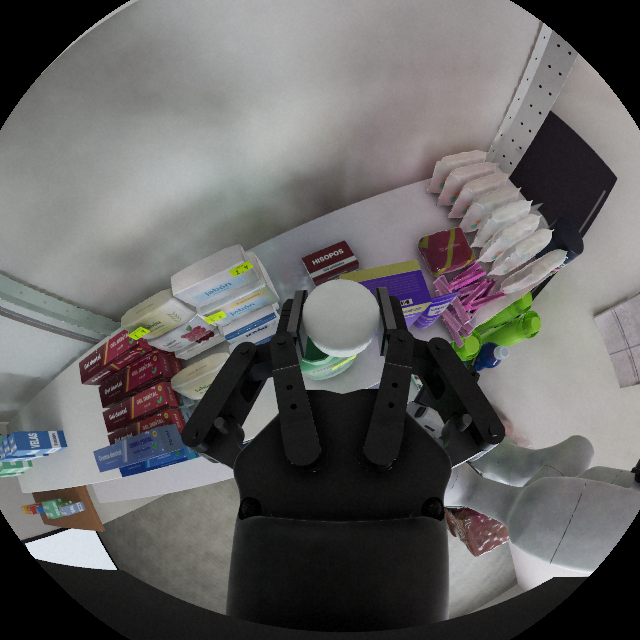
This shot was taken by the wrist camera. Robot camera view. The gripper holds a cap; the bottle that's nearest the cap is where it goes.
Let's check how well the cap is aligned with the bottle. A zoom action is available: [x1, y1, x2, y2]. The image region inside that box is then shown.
[250, 220, 430, 400]
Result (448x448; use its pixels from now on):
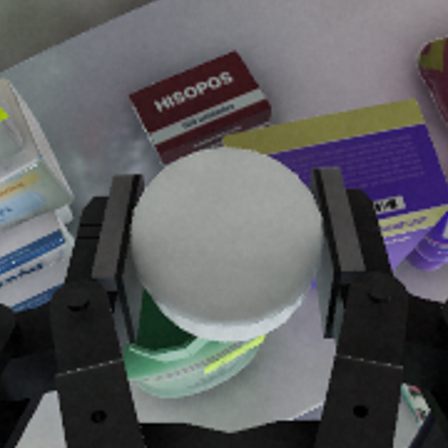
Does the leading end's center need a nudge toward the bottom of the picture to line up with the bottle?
Yes
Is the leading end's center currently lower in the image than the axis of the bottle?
No
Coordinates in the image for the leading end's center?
[228, 264]
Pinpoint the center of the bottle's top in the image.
[157, 295]
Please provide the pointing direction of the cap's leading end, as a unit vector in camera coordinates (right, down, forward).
[0.09, 0.21, 0.97]
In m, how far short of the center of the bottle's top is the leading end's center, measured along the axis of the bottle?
Hard to tell from nearly end-on: roughly 0.024 to 0.045 m. A side view would help.
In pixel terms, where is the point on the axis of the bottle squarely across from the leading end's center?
[144, 276]
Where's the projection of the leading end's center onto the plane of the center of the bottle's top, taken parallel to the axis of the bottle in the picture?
[229, 284]
